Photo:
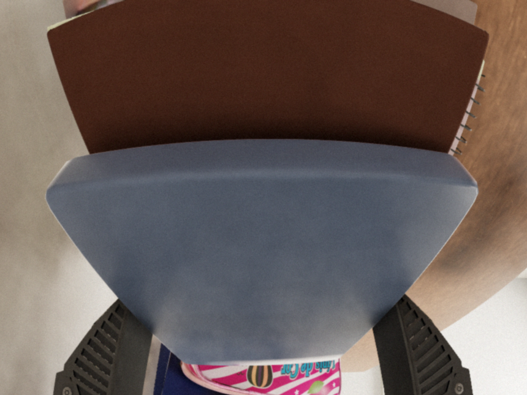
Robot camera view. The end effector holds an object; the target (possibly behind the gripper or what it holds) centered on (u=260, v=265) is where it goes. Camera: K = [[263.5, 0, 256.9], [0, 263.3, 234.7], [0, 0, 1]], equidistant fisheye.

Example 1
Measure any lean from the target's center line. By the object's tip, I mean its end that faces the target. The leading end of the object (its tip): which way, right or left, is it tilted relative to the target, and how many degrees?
Left, 6°
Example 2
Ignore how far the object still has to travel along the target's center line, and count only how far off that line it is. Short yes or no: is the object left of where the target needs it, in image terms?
No
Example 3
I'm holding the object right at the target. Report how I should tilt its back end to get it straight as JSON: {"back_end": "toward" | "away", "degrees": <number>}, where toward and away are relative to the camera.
{"back_end": "away", "degrees": 2}
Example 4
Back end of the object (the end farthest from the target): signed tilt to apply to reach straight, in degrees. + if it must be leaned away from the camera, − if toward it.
2°
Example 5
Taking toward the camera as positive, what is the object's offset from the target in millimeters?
-10 mm
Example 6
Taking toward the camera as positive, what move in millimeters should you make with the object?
10 mm
